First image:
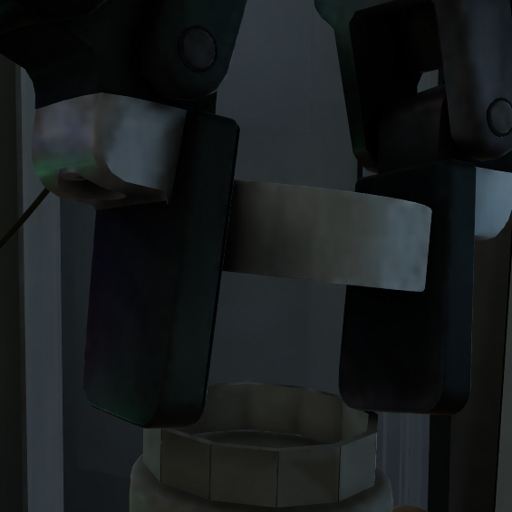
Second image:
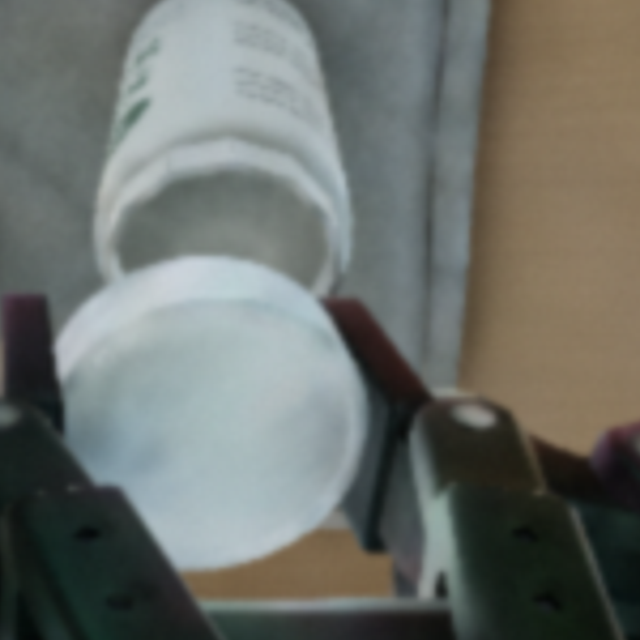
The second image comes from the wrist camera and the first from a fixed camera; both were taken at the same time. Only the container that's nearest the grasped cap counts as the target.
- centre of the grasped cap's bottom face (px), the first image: [275, 275]
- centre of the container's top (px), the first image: [260, 412]
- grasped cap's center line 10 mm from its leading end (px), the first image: [282, 207]
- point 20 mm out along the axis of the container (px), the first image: [263, 284]
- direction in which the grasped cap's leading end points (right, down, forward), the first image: [-0.11, 0.99, -0.03]
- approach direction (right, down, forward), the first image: [-0.01, 0.99, 0.11]
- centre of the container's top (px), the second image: [220, 271]
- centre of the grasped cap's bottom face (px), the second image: [194, 394]
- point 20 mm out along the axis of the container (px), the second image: [223, 343]
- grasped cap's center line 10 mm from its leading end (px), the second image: [206, 434]
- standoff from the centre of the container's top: 22.7 mm
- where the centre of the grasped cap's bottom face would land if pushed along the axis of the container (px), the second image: [195, 309]
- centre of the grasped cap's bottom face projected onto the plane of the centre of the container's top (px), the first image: [270, 427]
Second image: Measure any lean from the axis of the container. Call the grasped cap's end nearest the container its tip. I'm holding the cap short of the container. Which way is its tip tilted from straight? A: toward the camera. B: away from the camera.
B
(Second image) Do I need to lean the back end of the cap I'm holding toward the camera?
No.
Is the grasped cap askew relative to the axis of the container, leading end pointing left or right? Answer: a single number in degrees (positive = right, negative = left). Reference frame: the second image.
-9
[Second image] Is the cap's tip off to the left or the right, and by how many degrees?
The left, 9°
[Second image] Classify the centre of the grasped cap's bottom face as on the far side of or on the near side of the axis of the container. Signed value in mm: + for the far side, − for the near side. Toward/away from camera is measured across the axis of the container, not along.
6.5
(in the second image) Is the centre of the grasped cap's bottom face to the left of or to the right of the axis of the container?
left
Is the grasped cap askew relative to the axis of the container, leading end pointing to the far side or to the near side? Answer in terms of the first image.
near side
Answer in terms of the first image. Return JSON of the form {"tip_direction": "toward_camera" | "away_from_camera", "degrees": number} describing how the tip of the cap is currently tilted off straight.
{"tip_direction": "toward_camera", "degrees": 9}
